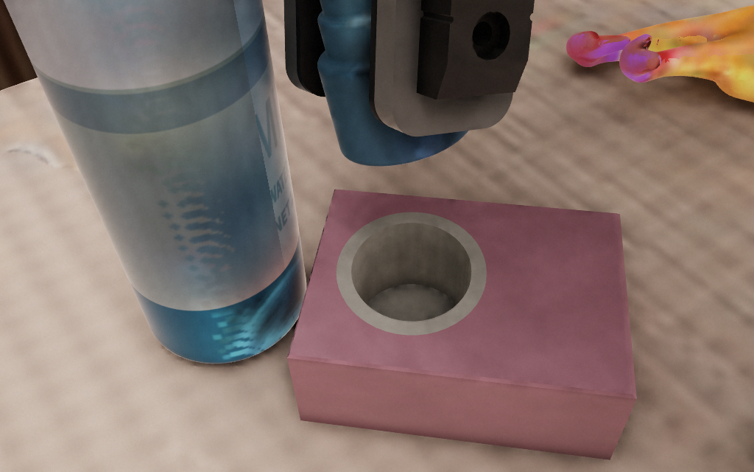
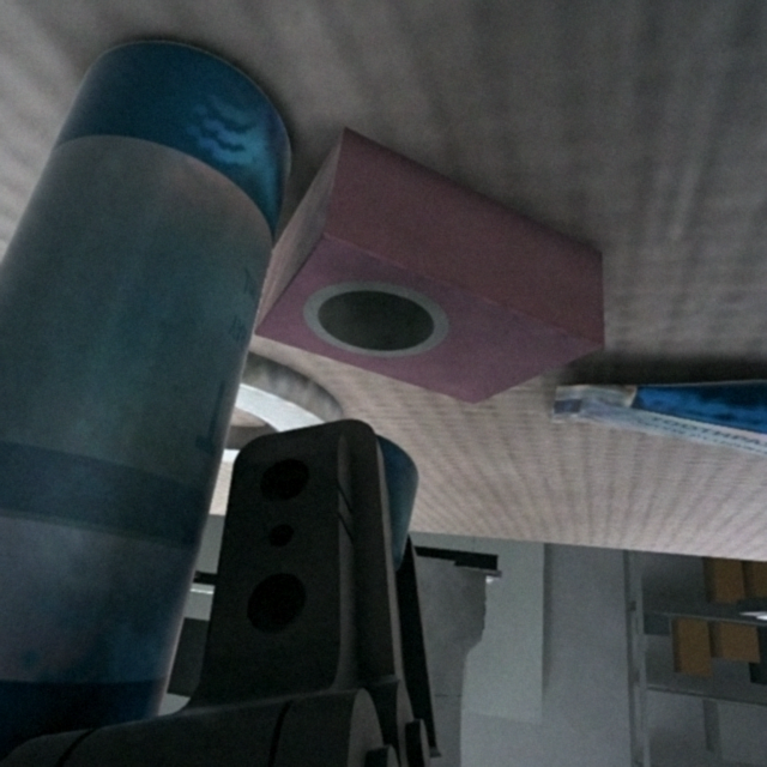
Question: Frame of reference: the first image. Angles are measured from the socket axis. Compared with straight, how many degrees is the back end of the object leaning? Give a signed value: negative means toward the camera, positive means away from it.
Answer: +17°
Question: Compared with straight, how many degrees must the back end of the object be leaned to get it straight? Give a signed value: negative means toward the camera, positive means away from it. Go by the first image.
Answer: -17°
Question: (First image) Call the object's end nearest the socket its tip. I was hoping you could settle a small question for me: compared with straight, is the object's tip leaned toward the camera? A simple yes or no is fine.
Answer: Yes
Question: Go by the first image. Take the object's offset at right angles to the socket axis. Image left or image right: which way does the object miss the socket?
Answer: Image left
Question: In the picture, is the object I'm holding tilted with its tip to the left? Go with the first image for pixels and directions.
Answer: No
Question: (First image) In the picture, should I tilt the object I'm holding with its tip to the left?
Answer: Yes
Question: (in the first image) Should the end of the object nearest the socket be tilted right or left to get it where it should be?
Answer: left
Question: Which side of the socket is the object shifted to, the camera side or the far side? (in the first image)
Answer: The far side, 4 mm.
